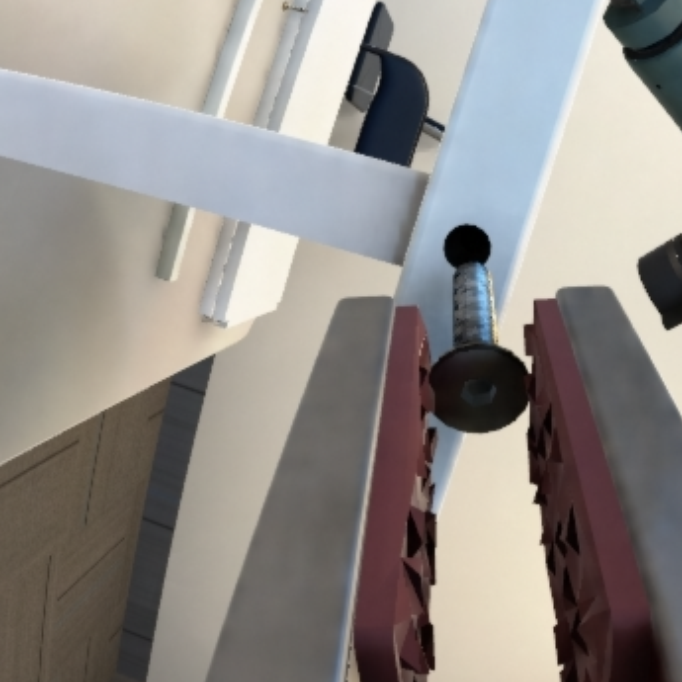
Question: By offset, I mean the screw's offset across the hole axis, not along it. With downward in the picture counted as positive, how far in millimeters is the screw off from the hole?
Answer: +3.3 mm
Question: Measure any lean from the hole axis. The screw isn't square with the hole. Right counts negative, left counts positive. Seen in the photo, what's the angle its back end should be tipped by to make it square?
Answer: 2°
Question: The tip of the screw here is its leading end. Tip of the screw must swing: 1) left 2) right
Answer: 2
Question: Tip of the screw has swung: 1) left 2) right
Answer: 1
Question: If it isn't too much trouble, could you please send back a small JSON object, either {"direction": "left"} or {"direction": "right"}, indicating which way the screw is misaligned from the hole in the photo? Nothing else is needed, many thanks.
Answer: {"direction": "right"}
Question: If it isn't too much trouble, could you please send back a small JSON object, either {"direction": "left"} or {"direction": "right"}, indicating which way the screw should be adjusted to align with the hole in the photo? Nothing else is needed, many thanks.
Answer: {"direction": "left"}
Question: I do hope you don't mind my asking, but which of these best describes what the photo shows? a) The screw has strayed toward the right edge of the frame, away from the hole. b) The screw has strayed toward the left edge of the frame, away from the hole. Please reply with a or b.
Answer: a
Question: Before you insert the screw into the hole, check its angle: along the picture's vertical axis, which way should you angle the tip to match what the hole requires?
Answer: Down
